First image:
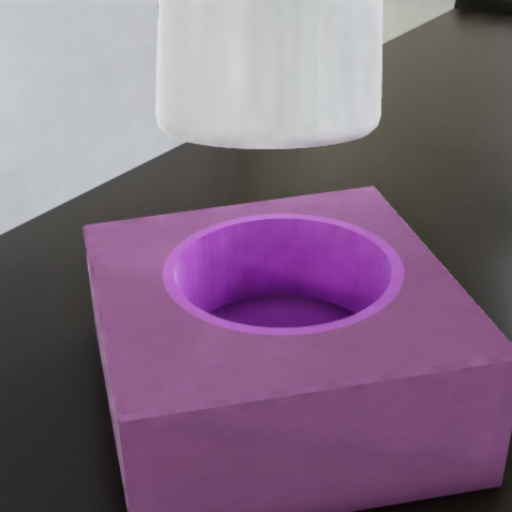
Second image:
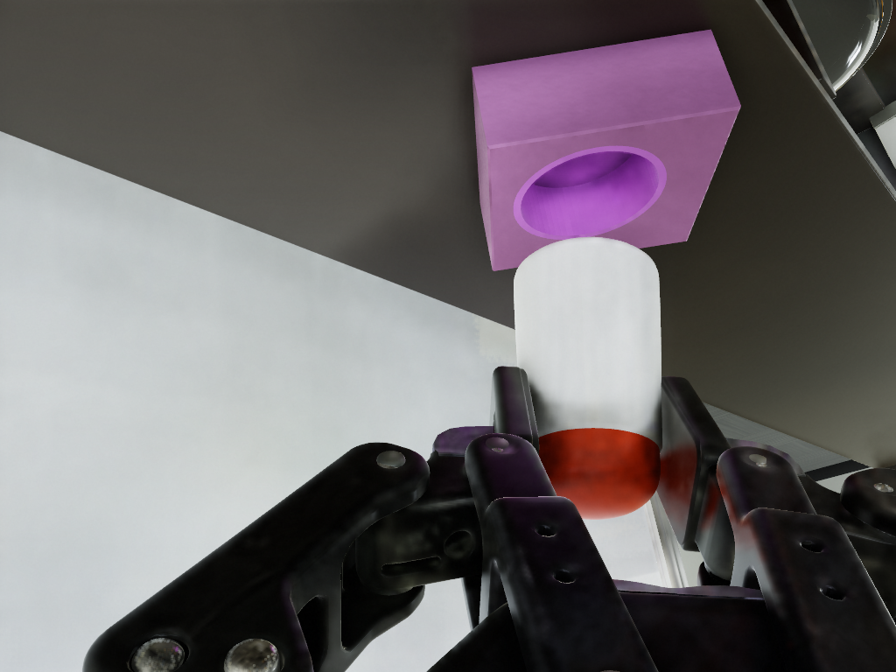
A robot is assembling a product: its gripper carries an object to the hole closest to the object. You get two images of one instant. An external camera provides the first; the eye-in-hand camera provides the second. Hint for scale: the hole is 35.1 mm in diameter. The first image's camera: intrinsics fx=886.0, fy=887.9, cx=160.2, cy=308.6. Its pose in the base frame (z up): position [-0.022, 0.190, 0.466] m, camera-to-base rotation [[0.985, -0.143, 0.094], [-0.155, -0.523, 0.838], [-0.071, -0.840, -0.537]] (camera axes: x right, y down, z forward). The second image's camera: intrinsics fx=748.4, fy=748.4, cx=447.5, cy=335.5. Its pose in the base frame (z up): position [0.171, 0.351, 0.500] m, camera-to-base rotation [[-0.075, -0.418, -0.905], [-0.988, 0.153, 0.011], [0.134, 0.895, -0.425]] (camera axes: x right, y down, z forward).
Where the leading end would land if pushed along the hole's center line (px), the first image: [267, 252]
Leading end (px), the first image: [266, 130]
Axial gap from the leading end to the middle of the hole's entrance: 21.6 mm
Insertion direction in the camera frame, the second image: [-0.13, -0.90, 0.42]
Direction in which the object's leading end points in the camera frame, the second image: [0.06, -0.87, 0.48]
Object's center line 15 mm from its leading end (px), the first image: [268, 29]
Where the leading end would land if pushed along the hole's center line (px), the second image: [566, 202]
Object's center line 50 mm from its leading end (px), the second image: [592, 473]
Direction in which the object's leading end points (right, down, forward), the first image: [0.02, 0.93, 0.36]
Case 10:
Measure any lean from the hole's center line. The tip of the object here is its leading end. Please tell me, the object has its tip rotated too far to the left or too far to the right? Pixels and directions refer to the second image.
Too far to the right.
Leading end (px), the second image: [584, 275]
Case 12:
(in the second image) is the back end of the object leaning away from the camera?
no
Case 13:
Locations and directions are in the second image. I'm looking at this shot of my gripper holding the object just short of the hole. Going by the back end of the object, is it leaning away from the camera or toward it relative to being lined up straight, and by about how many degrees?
Toward the camera, 7°
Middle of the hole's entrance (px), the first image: [281, 267]
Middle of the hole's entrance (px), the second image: [589, 196]
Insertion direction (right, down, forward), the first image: [0.07, 0.84, 0.54]
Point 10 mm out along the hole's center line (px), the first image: [281, 212]
